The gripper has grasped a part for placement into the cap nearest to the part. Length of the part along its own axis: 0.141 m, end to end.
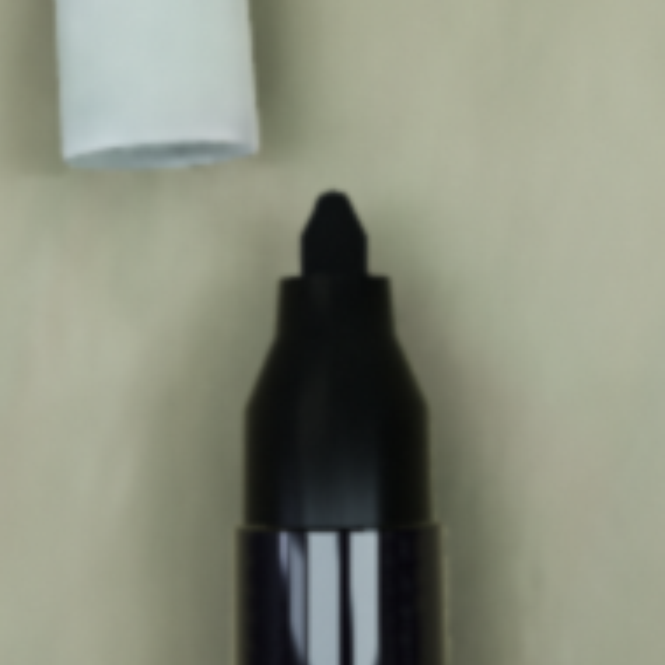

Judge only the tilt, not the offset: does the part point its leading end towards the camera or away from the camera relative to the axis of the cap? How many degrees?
Away, 1 degree

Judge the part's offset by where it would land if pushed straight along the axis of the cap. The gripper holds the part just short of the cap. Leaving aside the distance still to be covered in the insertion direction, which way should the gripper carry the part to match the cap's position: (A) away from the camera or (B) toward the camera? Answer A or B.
A

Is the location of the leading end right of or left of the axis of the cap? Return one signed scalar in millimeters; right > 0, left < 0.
12.2

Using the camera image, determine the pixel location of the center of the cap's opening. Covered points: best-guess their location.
(161, 155)

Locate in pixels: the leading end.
(332, 189)

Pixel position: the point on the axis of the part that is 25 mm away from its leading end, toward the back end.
(338, 549)

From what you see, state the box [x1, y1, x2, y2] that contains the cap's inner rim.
[65, 141, 256, 169]

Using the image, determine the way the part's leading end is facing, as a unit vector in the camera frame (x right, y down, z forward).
[-0.02, -0.98, 0.19]

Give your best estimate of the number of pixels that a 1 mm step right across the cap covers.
13.6

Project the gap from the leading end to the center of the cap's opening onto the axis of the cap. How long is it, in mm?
3.8 mm

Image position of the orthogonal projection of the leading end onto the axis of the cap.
(164, 207)

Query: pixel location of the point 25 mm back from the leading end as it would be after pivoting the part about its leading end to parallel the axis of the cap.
(361, 547)

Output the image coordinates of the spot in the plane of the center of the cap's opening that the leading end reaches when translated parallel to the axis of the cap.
(328, 137)
